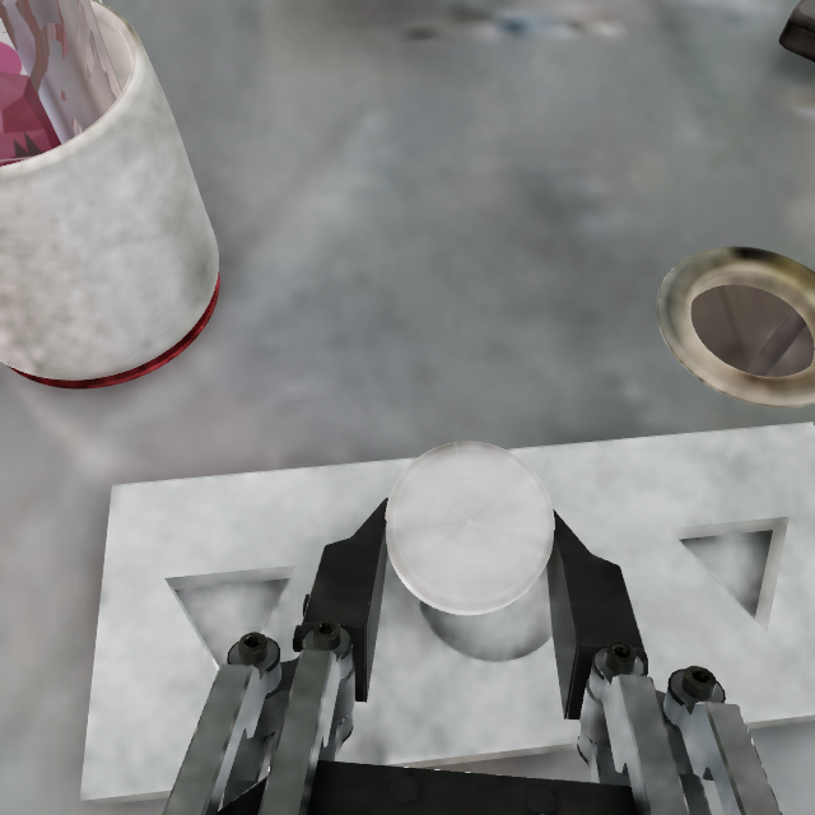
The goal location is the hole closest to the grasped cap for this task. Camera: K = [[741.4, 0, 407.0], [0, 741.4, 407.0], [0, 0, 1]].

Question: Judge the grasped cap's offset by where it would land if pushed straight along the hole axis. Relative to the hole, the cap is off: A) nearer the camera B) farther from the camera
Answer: B

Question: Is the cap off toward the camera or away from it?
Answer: away

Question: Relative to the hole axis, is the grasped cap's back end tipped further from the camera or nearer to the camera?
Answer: Nearer

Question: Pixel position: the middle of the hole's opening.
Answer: (491, 582)

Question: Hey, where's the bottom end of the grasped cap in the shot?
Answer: (466, 531)

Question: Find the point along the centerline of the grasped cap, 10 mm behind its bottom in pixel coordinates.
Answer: (468, 526)

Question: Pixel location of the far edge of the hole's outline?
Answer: (510, 515)

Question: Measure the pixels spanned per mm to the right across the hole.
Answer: 3.6

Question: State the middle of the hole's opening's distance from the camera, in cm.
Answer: 21.9 cm

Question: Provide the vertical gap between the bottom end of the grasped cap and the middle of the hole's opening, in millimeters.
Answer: 21.1

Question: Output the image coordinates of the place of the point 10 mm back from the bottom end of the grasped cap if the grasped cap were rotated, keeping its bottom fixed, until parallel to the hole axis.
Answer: (469, 517)

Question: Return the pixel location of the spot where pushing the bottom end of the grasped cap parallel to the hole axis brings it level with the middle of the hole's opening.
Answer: (460, 558)
